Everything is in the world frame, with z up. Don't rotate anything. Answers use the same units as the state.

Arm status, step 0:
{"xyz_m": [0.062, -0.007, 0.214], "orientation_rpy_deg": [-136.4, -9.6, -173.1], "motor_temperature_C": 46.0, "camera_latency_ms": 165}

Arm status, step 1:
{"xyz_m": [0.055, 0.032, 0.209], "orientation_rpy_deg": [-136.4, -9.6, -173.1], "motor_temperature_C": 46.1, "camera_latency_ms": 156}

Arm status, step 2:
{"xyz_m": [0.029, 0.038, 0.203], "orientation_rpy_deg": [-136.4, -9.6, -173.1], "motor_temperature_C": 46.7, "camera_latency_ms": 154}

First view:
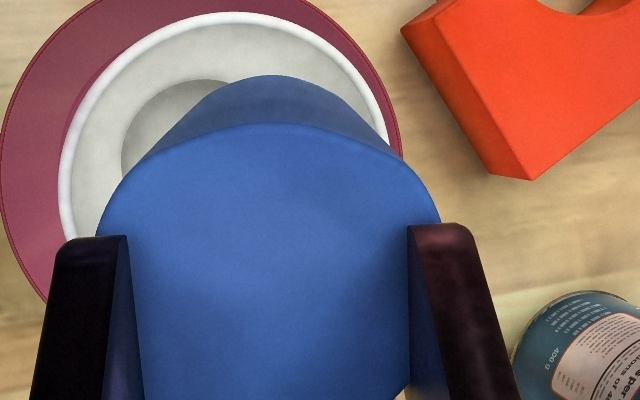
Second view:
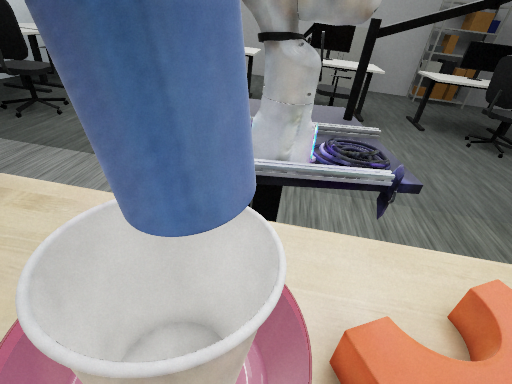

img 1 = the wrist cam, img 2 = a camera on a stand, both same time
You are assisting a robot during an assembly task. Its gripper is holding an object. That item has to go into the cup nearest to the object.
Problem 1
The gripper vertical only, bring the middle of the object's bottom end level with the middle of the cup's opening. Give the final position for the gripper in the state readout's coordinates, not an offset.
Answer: [0.029, 0.038, 0.181]

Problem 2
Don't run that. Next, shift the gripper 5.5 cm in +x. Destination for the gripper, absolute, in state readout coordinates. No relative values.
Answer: [0.084, 0.038, 0.203]

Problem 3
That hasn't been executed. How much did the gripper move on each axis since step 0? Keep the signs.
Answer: [-0.033, 0.045, -0.011]
